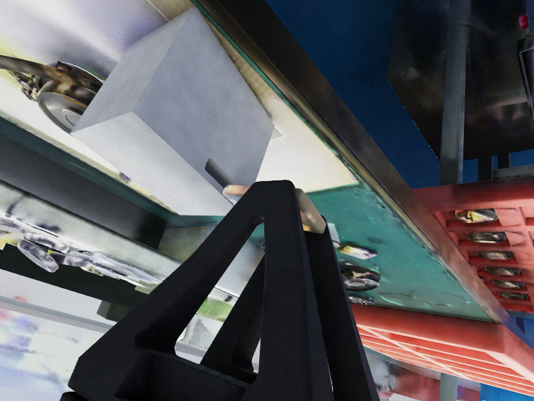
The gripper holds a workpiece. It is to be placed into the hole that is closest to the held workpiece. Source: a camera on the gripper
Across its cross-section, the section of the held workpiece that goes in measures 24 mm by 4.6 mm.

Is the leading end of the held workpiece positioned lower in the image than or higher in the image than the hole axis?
lower
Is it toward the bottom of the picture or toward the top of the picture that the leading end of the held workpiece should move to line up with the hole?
up
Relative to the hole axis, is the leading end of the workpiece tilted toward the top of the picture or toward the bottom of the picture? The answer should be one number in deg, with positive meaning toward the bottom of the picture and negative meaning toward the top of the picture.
-5
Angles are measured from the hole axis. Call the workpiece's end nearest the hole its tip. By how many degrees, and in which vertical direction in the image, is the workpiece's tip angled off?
5° up
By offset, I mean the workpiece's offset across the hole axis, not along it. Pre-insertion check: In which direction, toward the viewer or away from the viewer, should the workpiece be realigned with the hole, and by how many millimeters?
Toward the viewer, 1.2 mm
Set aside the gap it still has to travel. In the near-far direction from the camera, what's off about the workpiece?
It's too far from the camera.
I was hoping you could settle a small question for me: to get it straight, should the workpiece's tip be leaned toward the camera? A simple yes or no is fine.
Yes
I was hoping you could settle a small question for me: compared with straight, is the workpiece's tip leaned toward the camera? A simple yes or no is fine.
No
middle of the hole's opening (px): [225, 181]
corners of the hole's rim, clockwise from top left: [209, 156], [243, 191], [238, 202], [204, 168]
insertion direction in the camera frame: [-0.78, 0.00, 0.63]
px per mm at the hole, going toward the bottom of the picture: 2.4
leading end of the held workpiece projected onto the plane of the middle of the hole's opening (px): [227, 204]
